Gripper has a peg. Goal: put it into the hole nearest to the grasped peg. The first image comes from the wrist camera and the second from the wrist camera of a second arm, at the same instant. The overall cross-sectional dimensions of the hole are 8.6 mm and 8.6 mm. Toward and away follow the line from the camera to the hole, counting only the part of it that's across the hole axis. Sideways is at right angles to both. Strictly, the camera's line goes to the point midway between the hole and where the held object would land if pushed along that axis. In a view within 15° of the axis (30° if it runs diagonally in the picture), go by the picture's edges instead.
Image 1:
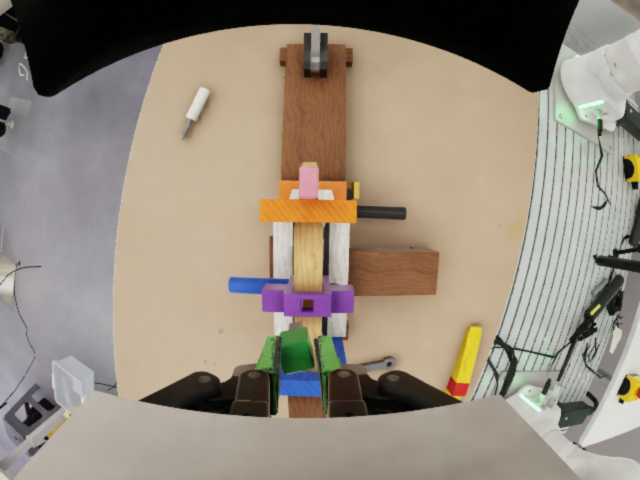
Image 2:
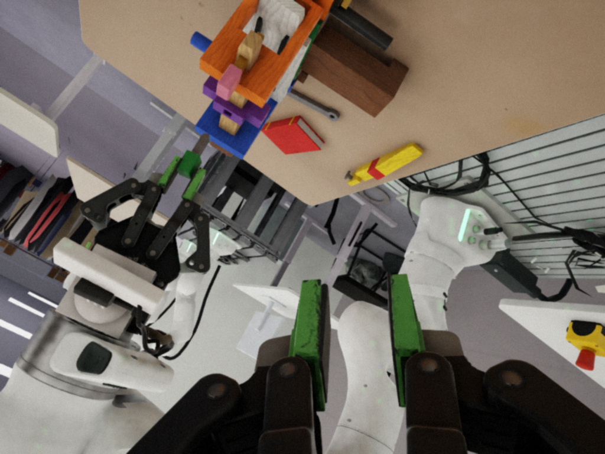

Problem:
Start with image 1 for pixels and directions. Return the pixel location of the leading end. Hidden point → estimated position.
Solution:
(297, 325)
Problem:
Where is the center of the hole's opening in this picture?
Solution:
(307, 305)
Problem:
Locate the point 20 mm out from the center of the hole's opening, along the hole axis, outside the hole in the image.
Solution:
(306, 314)
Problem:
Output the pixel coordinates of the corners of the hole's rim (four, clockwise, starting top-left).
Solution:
(301, 299), (313, 299), (313, 311), (301, 311)
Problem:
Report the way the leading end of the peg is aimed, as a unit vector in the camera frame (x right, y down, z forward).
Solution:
[-0.06, -0.04, 1.00]
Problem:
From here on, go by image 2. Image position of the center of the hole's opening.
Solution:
(227, 113)
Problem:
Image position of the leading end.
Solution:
(207, 134)
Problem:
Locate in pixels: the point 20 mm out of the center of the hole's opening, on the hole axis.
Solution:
(218, 127)
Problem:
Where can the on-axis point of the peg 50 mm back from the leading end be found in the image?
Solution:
(184, 172)
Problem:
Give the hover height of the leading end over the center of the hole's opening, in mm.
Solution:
32.4 mm
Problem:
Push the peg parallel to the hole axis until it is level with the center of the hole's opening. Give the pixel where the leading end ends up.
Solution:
(222, 112)
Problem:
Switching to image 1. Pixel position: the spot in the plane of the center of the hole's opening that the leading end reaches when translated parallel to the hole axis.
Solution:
(300, 309)
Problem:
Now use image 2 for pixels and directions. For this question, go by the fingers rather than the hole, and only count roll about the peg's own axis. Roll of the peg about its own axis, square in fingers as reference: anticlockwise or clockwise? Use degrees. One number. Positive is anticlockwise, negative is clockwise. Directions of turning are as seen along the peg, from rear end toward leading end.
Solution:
14
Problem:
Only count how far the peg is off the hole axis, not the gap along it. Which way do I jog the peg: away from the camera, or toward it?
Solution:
toward
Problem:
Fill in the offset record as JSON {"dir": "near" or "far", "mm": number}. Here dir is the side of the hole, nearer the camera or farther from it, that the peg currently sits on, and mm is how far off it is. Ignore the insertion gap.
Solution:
{"dir": "far", "mm": 3.9}
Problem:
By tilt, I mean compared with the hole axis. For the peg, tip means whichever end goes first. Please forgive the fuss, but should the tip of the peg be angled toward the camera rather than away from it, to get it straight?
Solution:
Yes
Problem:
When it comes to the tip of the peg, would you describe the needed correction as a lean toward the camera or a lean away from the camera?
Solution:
Toward
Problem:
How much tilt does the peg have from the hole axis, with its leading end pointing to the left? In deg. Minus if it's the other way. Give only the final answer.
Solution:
3
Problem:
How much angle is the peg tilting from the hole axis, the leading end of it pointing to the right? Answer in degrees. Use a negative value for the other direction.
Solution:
-3
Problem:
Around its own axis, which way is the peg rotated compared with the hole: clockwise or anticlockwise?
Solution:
Anticlockwise
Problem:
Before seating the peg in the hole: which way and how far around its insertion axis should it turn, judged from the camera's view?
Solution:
clockwise 14°
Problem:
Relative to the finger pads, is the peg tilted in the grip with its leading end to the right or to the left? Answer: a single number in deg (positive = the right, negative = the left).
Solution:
0
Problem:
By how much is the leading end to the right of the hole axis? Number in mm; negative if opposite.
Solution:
-4.8
